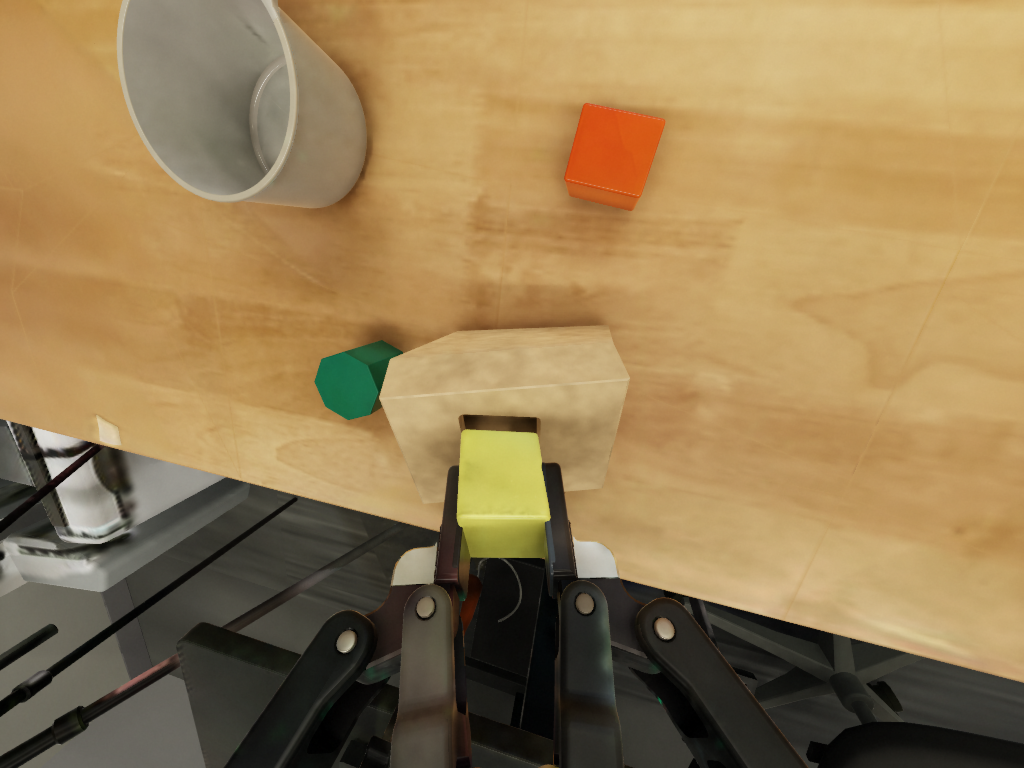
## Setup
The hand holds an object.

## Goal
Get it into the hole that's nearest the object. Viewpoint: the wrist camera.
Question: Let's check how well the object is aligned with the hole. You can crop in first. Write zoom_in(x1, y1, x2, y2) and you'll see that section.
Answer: zoom_in(390, 330, 630, 570)
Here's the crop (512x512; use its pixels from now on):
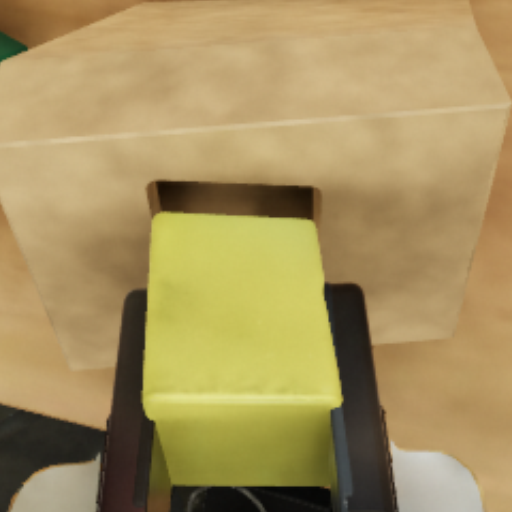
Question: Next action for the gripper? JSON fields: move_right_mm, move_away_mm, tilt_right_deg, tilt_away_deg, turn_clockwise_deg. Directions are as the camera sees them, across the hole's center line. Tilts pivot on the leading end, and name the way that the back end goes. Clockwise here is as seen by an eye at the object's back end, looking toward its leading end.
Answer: {"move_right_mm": 0.3, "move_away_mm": 3.4, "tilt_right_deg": 1, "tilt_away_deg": 1, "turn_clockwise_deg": 0}
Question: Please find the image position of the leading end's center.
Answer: (239, 264)
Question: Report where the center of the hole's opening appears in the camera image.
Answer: (239, 239)
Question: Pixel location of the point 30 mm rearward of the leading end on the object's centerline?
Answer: (246, 422)
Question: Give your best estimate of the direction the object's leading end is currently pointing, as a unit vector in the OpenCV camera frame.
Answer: [-0.06, -0.67, 0.74]
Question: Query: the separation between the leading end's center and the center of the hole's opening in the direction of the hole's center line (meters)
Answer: 0.0086 m
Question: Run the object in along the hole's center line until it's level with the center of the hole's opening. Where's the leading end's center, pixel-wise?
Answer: (236, 228)
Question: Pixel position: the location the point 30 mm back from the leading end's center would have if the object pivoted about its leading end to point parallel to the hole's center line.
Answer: (249, 423)
